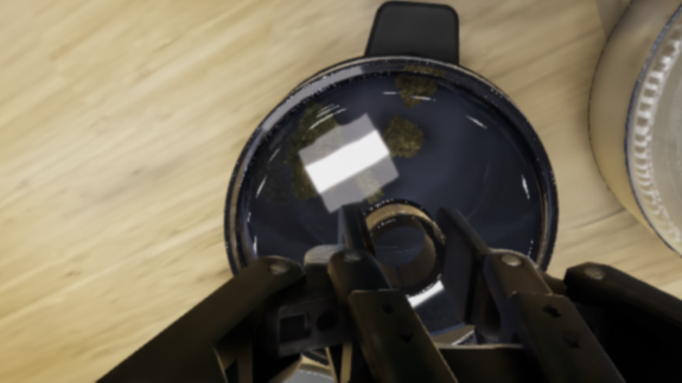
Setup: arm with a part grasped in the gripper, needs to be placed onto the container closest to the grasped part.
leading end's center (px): (390, 227)
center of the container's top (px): (390, 214)
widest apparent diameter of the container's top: 315 px
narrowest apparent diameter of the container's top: 284 px
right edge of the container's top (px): (555, 209)
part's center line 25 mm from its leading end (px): (402, 254)
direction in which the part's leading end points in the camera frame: [-0.01, -0.23, 0.97]
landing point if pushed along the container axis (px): (389, 212)
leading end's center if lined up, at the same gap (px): (391, 229)
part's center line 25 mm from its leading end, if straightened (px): (391, 262)

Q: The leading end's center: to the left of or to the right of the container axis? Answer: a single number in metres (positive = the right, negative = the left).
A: -0.0003

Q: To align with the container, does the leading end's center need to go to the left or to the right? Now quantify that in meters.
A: right, 0.0003 m

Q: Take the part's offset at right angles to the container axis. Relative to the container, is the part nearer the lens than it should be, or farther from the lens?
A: Nearer

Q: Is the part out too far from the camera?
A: No

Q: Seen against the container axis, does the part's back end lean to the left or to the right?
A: right

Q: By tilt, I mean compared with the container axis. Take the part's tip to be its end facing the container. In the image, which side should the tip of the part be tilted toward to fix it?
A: Right

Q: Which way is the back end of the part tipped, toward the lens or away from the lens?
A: Toward the lens

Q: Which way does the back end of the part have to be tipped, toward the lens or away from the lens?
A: Away from the lens
